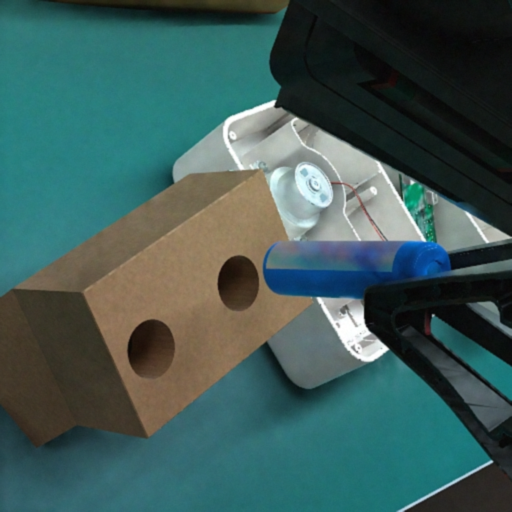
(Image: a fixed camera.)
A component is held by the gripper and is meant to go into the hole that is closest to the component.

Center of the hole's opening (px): (238, 283)
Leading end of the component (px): (281, 268)
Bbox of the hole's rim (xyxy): [217, 255, 259, 311]
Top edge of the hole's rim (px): (239, 255)
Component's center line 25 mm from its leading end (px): (335, 269)
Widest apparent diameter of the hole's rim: 56 px
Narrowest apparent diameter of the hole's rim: 41 px
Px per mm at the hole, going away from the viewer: 2.1
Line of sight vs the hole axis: 42 degrees
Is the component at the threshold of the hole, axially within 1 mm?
No
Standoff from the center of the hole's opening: 25.4 mm
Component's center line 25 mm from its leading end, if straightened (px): (335, 269)
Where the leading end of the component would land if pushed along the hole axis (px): (230, 266)
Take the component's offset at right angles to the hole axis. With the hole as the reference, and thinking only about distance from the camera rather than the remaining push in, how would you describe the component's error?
Closer to the camera than the target
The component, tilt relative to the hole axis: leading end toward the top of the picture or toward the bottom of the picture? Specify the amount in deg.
0 degrees
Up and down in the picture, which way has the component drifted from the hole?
Up
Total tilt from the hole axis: 1 degree
